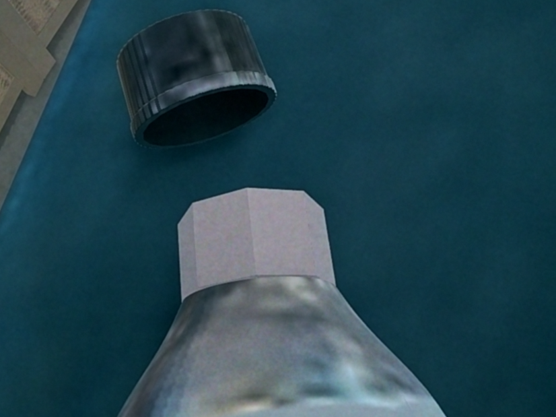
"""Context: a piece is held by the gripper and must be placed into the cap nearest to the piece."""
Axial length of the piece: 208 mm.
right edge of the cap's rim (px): [268, 97]
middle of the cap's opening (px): [206, 119]
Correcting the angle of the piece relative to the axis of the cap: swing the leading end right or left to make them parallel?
left
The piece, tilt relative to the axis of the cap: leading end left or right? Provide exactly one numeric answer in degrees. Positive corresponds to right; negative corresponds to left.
+12
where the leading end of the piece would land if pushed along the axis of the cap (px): [209, 94]
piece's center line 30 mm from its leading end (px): [267, 379]
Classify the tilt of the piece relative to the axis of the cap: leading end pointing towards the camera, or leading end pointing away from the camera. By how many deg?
away, 12°
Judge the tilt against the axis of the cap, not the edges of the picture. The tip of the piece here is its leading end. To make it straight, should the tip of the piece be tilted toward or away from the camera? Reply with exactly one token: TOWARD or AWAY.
TOWARD
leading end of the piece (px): [250, 216]
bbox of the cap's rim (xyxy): [143, 88, 267, 145]
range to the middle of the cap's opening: 14.1 cm
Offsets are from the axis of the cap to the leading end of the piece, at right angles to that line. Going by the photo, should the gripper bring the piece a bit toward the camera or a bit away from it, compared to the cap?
A bit away from the camera, 14 mm.
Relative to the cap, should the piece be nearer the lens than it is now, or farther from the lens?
Farther
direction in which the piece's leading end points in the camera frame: [-0.09, -0.90, 0.43]
